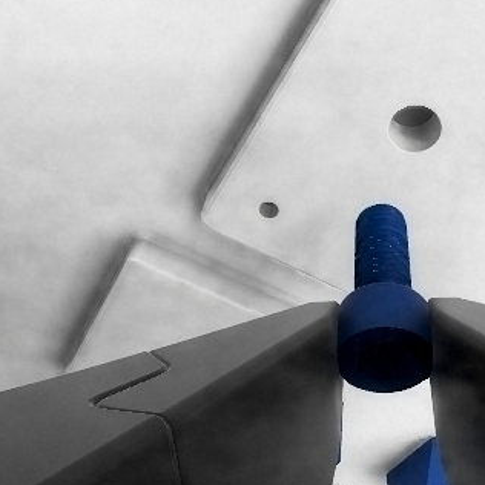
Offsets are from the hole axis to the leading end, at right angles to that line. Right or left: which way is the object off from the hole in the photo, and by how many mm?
Left, 6.4 mm
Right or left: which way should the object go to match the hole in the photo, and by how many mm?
Right, 6.4 mm
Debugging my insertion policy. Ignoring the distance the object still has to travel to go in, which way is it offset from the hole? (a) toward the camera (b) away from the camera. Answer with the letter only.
b
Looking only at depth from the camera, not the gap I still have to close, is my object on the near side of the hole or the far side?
It's on the far side.
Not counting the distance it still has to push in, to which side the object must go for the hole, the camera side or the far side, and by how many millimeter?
To the camera side, 7.0 mm.
